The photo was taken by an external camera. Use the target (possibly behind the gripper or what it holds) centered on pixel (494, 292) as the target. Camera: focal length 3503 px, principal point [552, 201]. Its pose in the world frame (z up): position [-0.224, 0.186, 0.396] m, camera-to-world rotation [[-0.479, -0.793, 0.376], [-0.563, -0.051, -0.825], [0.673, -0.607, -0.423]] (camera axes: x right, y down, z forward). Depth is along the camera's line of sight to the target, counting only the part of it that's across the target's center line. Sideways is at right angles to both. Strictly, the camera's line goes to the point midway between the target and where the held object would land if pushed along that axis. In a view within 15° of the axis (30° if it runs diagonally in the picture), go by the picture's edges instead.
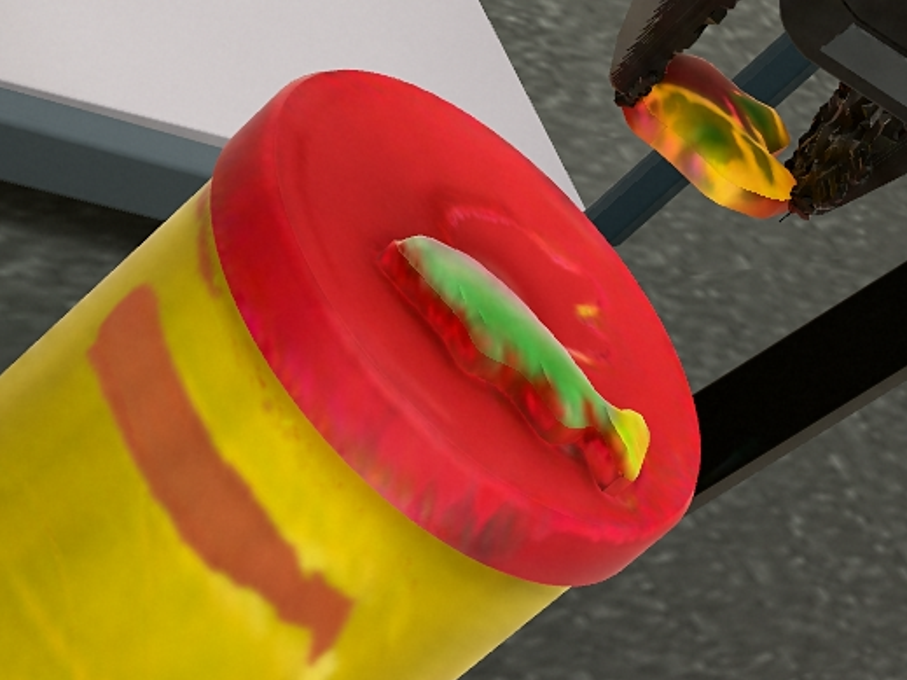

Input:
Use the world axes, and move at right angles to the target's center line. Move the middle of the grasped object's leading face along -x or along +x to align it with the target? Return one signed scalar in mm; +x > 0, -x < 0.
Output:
6

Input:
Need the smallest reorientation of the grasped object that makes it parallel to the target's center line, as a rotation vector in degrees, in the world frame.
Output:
[4, -2, 0]

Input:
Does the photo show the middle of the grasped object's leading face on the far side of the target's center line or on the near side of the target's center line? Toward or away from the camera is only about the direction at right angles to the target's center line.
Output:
Near side

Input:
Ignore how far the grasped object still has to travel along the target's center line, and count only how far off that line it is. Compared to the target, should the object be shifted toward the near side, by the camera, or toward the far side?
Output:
Toward the far side, 7 mm.

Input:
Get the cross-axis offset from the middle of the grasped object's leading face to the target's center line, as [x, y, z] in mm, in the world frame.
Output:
[6.3, -4.6, 0.0]

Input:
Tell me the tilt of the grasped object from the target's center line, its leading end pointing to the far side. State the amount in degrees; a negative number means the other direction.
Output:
2.7

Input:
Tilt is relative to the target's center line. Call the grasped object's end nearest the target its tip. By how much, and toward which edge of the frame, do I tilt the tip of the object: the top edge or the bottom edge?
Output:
3.1° toward the top edge

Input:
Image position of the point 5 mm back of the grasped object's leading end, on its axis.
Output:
[724, 120]

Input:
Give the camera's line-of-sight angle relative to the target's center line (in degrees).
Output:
63.3°

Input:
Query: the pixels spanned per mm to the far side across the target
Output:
3.0

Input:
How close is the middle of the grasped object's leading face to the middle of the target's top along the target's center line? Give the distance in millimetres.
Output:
44 mm

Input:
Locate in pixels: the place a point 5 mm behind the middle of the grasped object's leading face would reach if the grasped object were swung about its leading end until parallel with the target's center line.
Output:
[726, 121]

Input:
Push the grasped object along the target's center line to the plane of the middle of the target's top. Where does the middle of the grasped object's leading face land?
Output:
[496, 325]

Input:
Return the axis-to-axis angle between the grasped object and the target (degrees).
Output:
4.1°
